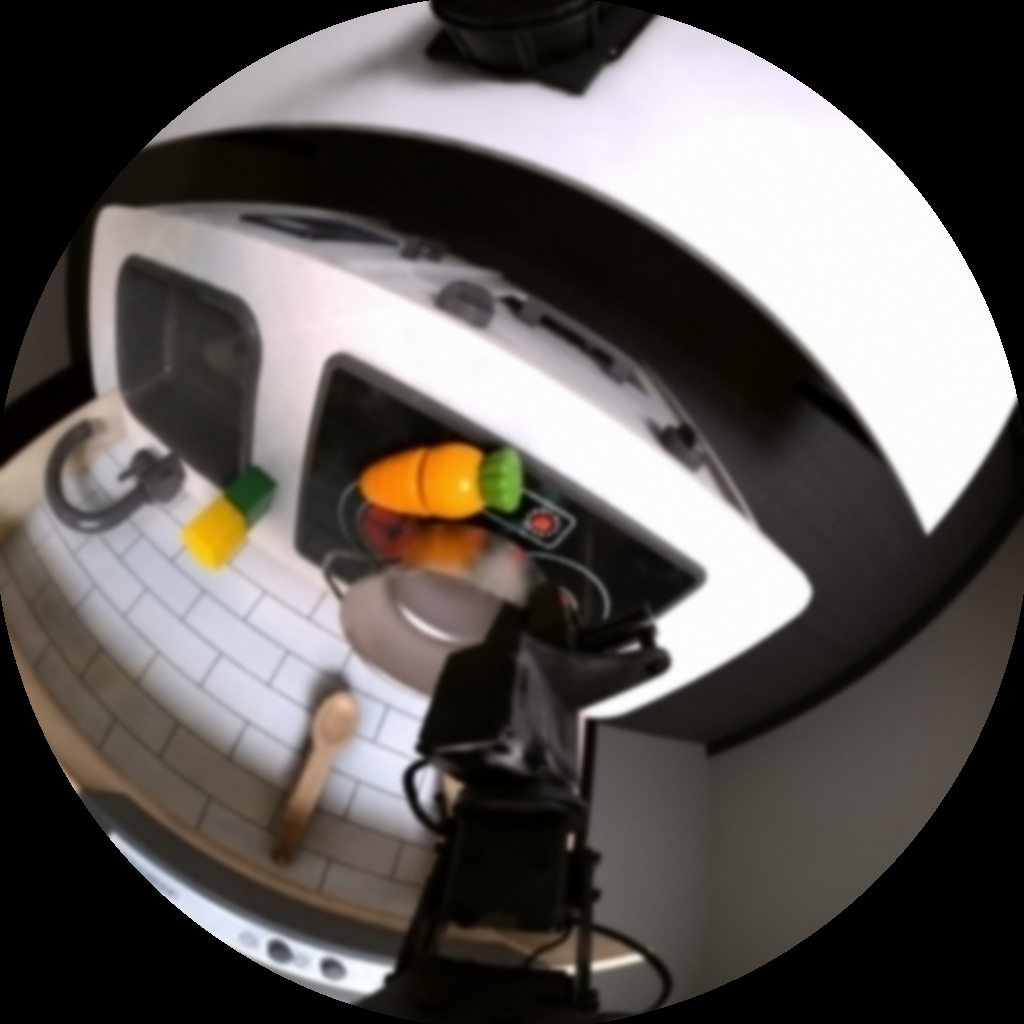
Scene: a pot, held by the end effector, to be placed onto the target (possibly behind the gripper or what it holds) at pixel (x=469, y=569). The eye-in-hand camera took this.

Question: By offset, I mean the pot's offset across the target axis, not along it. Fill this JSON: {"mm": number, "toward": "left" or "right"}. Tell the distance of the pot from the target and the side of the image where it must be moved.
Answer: {"mm": 1.8, "toward": "left"}
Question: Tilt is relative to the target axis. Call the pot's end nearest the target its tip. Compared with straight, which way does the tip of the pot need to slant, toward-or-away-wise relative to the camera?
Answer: Toward the camera
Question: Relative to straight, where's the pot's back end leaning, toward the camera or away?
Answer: It's leaning toward the camera.
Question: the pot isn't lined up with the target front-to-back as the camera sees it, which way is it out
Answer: forward, toward the camera
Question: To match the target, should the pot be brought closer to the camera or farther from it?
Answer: Farther
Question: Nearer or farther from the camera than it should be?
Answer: nearer
